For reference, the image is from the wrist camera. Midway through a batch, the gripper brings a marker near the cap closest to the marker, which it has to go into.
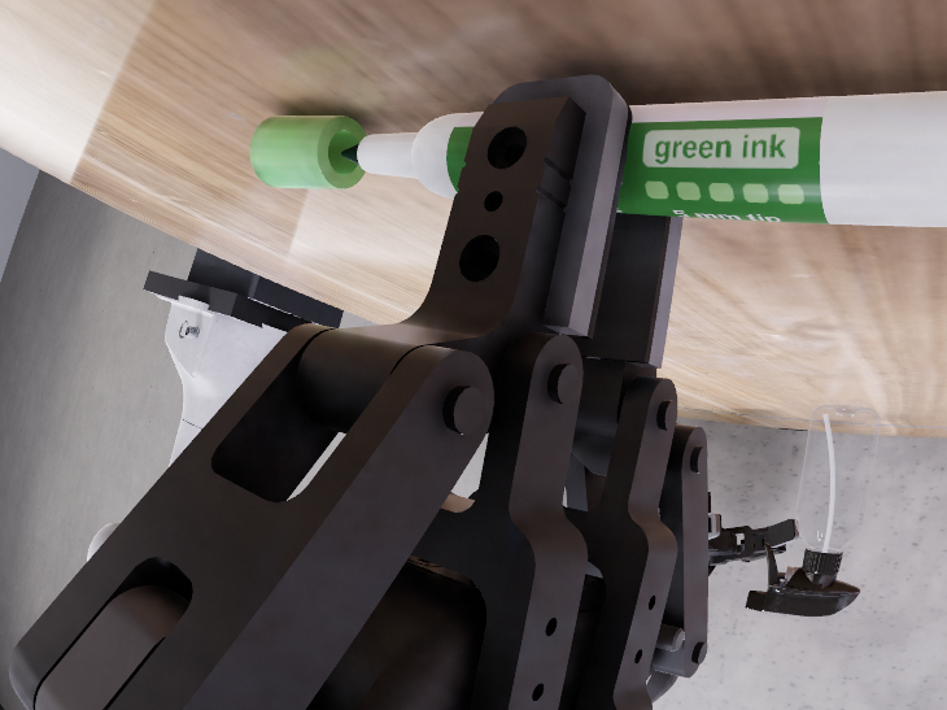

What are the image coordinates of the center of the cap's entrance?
(344, 152)

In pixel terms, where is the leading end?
(346, 153)

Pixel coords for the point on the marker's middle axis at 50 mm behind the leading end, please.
(540, 158)

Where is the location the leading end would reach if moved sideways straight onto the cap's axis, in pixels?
(347, 152)

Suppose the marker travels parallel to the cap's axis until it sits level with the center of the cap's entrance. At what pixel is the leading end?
(342, 153)

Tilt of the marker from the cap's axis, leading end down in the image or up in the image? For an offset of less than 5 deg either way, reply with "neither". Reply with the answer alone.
neither

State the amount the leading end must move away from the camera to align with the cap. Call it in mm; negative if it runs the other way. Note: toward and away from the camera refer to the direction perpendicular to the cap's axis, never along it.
0

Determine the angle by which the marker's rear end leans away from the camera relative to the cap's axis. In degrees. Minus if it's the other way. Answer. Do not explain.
-3.5

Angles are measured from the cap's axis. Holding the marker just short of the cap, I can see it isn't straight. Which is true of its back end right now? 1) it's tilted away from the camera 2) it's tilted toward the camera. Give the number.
2
